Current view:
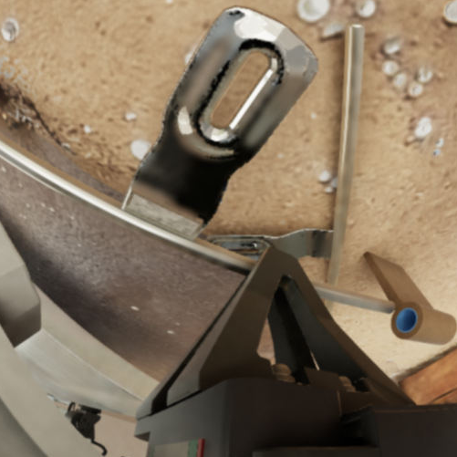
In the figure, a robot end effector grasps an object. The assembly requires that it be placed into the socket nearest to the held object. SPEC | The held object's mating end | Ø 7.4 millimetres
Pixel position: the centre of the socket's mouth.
[406, 320]
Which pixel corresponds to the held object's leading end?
[391, 307]
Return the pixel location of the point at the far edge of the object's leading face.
[386, 306]
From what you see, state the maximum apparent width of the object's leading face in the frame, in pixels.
13 px
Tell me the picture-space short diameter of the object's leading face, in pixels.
10 px
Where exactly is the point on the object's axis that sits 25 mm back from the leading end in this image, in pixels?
[361, 300]
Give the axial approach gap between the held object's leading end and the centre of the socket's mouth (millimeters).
6.3 mm
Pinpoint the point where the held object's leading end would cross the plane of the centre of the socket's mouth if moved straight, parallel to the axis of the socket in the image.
[397, 309]
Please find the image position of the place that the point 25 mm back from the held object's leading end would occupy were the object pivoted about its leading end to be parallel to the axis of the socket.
[362, 298]
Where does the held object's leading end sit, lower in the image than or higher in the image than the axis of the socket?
Higher
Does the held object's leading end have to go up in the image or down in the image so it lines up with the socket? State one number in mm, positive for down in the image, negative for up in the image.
4.3
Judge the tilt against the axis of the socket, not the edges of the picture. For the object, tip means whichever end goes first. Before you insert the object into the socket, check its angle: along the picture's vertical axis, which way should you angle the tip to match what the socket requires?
Down
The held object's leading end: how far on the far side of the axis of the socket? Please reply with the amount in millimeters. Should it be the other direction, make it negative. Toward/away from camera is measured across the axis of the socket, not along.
8.8
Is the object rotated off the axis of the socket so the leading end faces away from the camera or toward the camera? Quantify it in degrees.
Toward, 1°
